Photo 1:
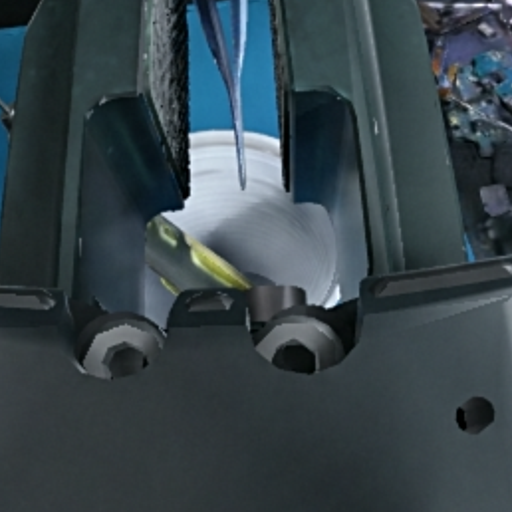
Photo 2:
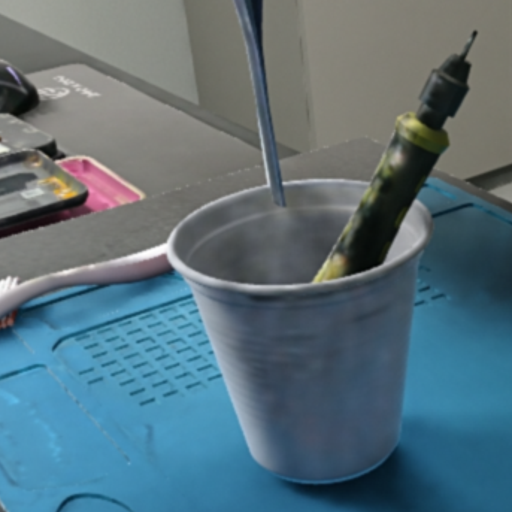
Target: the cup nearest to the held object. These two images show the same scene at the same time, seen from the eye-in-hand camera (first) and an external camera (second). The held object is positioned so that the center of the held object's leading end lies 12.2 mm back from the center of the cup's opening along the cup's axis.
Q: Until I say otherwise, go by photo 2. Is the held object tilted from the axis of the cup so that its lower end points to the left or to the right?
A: Right

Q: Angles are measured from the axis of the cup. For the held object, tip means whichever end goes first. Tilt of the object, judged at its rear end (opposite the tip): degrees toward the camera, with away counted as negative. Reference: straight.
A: -4°

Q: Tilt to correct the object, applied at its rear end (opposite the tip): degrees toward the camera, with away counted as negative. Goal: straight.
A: 4°

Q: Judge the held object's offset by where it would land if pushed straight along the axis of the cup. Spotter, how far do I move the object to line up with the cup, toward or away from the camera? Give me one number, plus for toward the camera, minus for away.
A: -11.8 mm

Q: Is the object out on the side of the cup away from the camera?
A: No
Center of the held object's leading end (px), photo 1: (243, 177)
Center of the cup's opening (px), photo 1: (213, 236)
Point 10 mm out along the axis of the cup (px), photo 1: (209, 215)
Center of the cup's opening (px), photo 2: (300, 228)
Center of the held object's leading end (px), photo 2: (278, 203)
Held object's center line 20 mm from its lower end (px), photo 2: (265, 123)
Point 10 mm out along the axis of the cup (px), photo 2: (296, 192)
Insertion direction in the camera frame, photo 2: [0.08, 0.85, 0.52]
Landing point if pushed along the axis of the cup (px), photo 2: (283, 248)
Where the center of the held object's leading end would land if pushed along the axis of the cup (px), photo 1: (246, 203)
